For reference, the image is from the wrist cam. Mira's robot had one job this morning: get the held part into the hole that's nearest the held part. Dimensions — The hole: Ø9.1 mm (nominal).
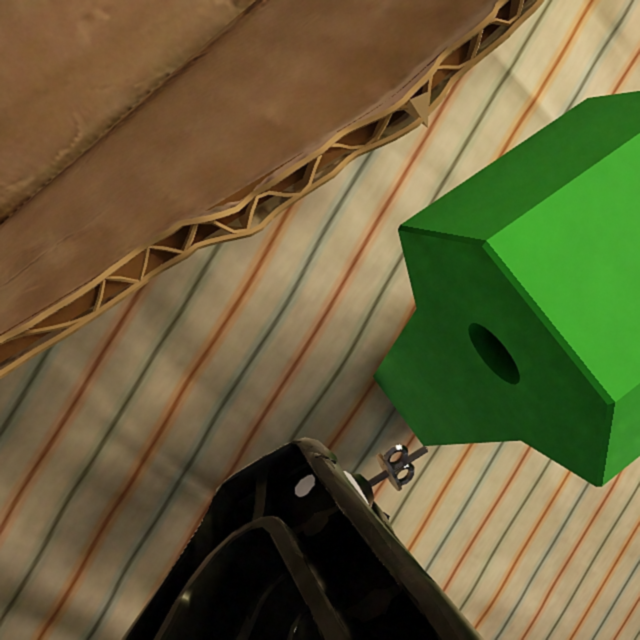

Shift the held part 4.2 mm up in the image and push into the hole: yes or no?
No. Swing the held part's back end 5° down in the image, pivoting on its leading end. Then make that move, and push it straight in.
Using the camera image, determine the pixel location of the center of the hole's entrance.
(493, 353)
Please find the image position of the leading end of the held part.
(427, 447)
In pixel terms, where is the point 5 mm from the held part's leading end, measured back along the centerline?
(391, 470)
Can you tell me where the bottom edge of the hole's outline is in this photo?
(517, 384)
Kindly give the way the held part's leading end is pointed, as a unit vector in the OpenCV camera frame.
[0.86, -0.49, 0.17]
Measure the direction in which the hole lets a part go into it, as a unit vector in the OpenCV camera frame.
[0.81, -0.56, 0.17]
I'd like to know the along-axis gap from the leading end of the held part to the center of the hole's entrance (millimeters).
13.5
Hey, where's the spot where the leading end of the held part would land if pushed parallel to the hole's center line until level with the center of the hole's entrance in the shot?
(516, 381)
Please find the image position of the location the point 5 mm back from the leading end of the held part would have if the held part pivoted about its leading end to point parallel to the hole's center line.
(393, 473)
